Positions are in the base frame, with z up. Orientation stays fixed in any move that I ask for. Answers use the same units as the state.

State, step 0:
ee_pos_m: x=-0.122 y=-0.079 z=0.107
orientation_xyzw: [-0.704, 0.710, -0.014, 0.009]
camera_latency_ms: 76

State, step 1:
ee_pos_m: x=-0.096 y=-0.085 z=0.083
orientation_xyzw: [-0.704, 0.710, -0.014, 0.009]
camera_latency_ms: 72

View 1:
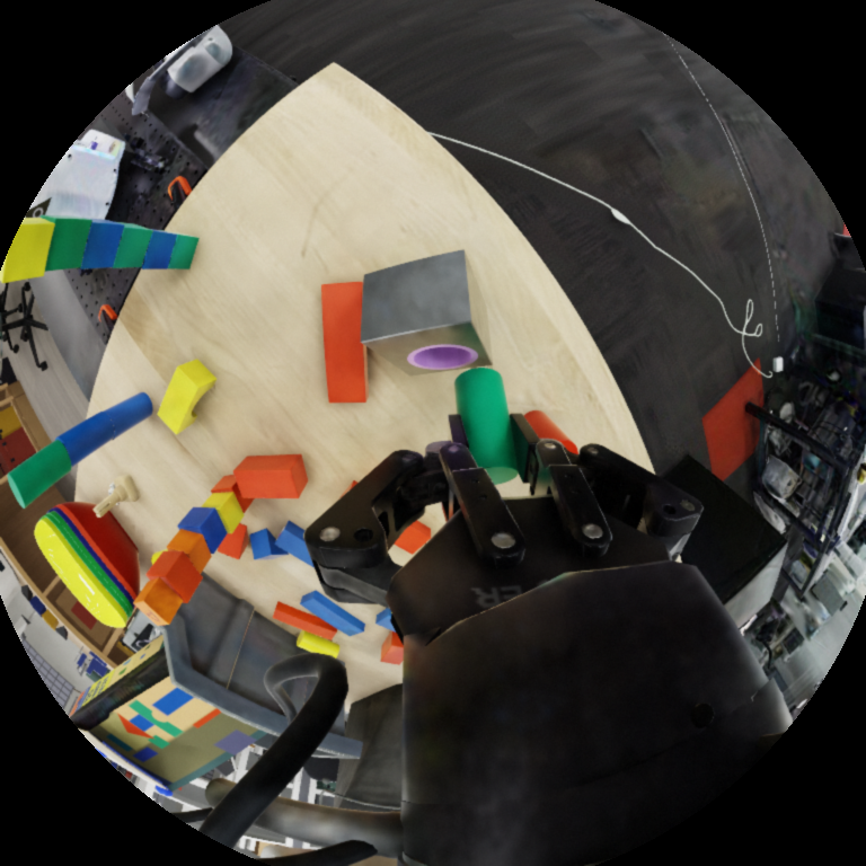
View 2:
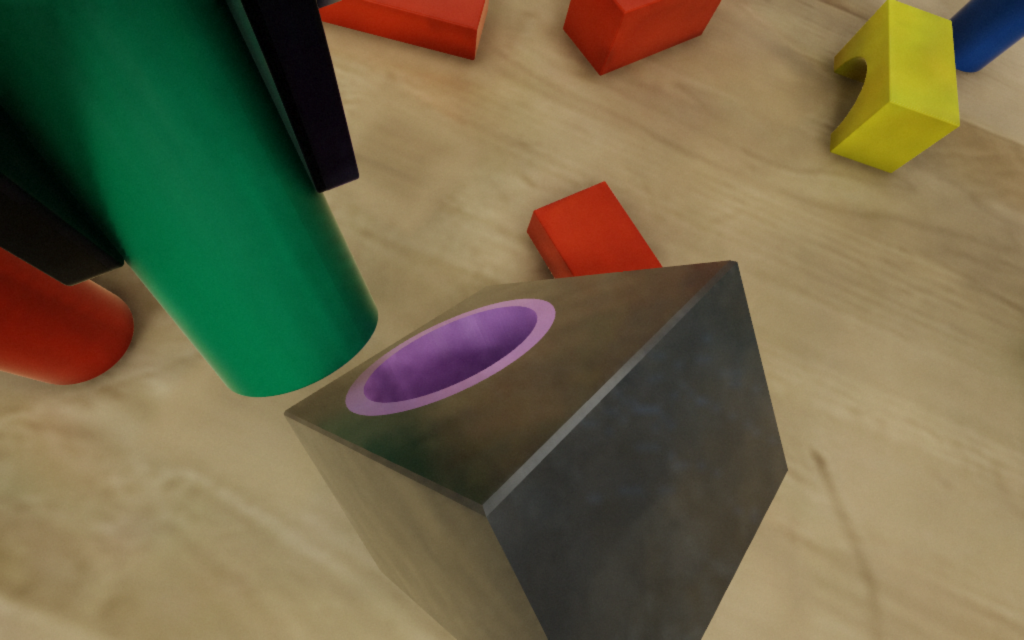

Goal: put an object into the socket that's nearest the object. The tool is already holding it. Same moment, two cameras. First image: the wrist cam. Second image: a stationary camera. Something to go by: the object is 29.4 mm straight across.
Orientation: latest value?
[-0.704, 0.710, -0.014, 0.009]
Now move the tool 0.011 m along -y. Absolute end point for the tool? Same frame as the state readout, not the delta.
x=-0.096 y=-0.096 z=0.083
